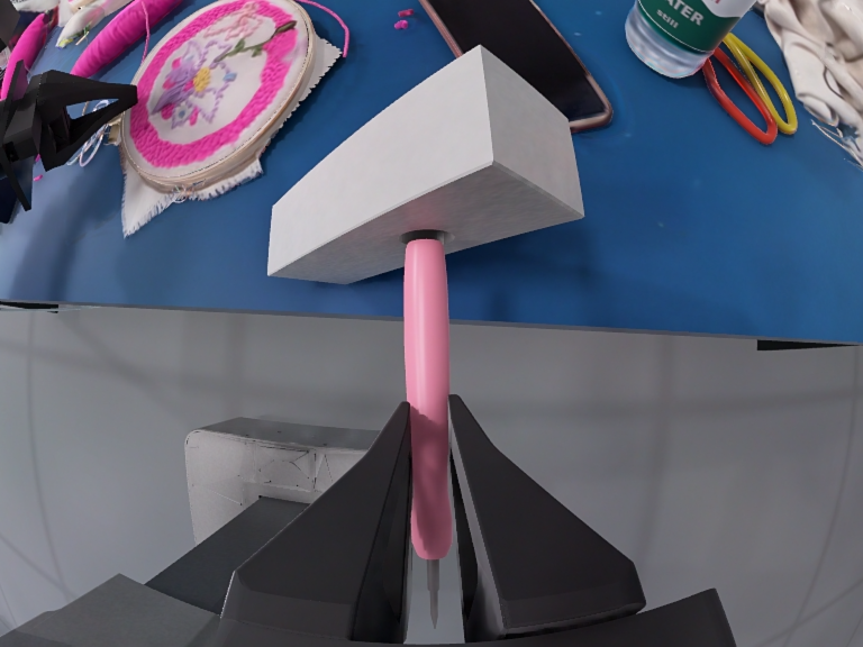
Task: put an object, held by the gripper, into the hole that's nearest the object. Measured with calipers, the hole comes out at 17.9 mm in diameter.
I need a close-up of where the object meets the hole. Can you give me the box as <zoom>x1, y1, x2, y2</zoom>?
<zoom>290, 180, 520, 410</zoom>
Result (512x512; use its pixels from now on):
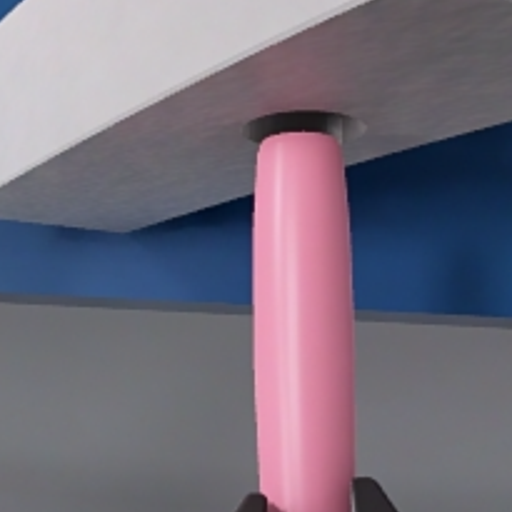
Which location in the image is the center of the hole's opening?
[303, 130]
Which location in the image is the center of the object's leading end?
[299, 143]
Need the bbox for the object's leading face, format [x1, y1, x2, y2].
[257, 130, 342, 154]
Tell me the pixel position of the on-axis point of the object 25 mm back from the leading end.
[304, 323]
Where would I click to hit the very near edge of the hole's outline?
[303, 110]
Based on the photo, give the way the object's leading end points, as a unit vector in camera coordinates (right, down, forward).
[-0.02, -1.00, 0.07]
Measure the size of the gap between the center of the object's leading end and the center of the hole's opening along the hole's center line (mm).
3
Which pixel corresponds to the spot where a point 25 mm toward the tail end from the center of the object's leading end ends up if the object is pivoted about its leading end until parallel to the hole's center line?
[303, 323]
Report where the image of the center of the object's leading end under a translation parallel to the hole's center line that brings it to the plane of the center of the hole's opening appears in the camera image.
[299, 121]
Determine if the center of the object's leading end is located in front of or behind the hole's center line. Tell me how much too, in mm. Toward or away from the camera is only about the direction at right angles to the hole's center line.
4 mm in front
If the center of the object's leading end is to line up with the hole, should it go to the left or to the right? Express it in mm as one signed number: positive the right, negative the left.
1
